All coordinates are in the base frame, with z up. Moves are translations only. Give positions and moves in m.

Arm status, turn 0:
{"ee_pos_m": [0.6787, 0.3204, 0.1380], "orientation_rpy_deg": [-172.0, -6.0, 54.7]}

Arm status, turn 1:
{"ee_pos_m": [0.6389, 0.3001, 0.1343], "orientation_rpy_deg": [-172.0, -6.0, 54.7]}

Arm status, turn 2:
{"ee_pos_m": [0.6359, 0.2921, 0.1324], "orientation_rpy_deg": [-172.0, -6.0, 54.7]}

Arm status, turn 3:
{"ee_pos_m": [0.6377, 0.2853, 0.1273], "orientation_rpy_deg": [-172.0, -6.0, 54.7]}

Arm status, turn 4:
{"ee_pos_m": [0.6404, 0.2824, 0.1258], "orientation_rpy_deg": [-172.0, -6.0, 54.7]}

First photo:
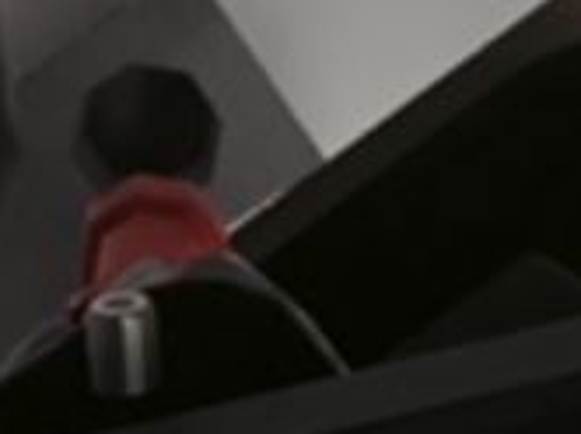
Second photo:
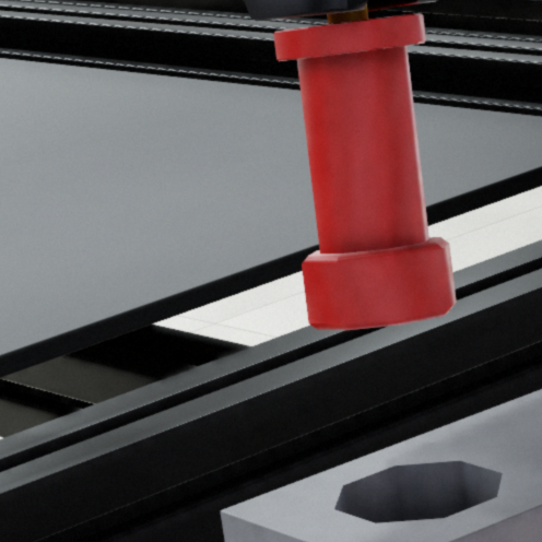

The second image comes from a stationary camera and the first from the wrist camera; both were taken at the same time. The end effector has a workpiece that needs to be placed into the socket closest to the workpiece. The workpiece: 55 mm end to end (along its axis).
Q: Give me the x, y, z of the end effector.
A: [0.6404, 0.2824, 0.1258]
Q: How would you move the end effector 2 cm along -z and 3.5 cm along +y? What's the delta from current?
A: [0.0000, 0.0350, -0.0200]
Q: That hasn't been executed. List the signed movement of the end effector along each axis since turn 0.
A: [-0.0383, -0.0380, -0.0122]
